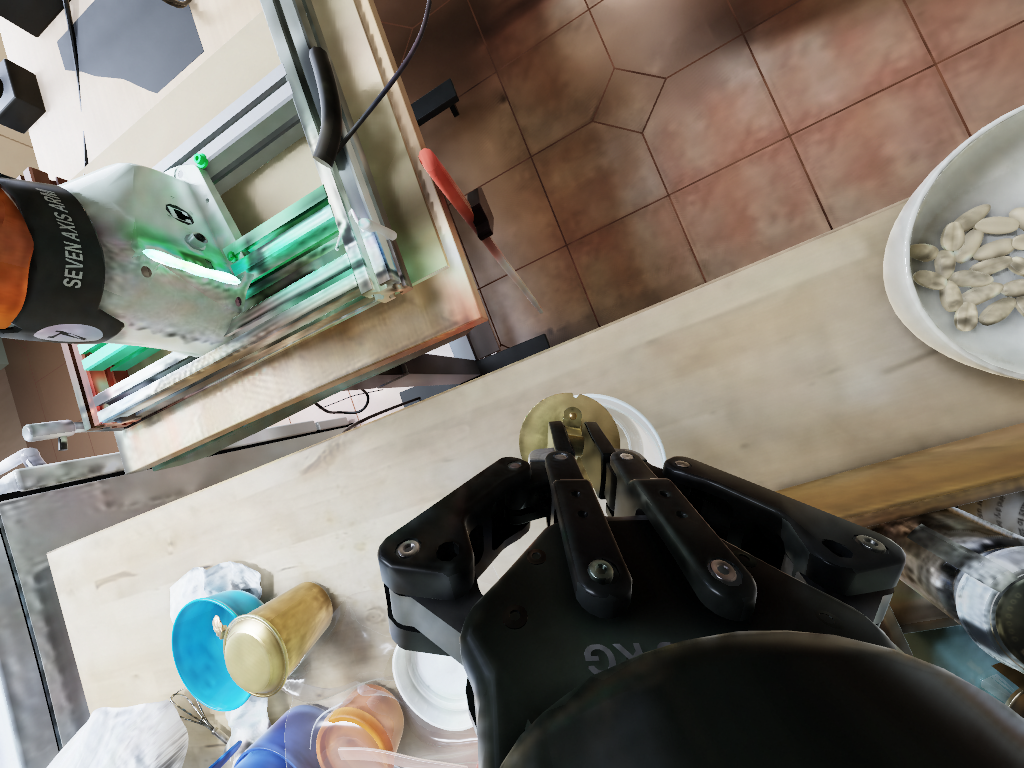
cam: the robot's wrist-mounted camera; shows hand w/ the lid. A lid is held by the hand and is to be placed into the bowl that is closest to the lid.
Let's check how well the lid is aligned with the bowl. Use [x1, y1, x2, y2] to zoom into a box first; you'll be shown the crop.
[450, 300, 750, 600]
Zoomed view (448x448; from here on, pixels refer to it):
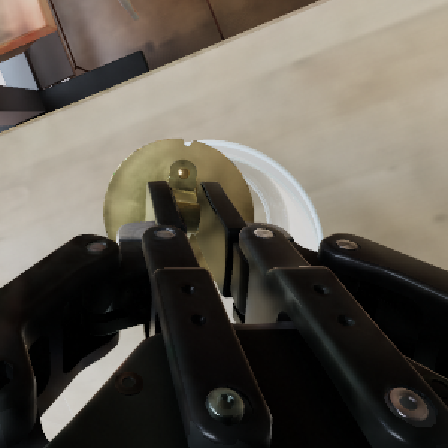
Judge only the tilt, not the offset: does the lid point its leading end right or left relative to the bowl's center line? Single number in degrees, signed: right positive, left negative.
-8
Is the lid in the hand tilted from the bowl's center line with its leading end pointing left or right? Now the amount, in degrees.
left, 8°
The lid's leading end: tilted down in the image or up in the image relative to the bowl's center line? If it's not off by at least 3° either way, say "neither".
down
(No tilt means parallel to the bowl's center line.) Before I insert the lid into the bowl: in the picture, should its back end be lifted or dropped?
Dropped
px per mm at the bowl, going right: 2.5
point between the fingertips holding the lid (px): [179, 210]
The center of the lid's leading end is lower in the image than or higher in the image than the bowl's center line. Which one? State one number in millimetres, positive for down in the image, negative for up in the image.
-20.3
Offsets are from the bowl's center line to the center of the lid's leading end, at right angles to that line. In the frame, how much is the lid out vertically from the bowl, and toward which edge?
20.3 mm, toward the top edge
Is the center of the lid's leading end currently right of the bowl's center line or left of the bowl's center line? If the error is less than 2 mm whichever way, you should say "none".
left
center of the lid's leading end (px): [177, 212]
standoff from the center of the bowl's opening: 9.8 mm
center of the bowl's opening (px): [209, 257]
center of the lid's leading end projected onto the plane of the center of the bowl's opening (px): [179, 207]
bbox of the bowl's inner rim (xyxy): [112, 158, 317, 357]
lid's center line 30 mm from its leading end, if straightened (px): [170, 230]
